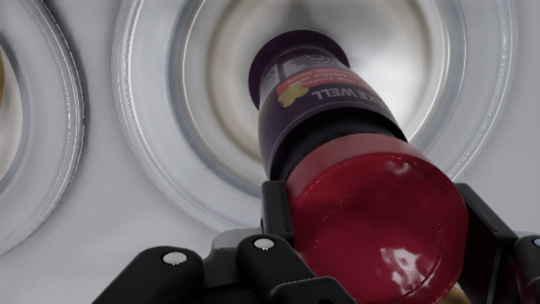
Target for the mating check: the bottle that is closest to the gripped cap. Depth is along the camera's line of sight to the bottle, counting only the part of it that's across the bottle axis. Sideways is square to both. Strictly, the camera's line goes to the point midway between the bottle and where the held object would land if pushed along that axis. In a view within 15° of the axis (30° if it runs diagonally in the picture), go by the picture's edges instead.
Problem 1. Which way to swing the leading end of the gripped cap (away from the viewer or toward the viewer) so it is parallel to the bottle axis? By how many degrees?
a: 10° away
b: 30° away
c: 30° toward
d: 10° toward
d

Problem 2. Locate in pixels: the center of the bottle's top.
[349, 191]

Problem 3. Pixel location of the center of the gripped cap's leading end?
[362, 215]

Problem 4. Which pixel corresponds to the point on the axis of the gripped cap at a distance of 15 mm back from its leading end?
[373, 237]

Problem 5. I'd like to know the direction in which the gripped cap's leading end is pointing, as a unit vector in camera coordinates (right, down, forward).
[-0.05, -0.28, 0.96]

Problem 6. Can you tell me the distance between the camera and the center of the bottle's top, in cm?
18.4 cm

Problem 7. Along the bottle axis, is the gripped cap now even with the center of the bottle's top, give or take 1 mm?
no

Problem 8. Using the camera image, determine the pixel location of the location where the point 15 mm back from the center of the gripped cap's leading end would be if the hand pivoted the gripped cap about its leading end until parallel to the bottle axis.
[375, 245]

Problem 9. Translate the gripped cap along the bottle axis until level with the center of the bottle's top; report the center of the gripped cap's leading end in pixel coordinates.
[351, 191]

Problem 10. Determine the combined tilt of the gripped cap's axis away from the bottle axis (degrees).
10
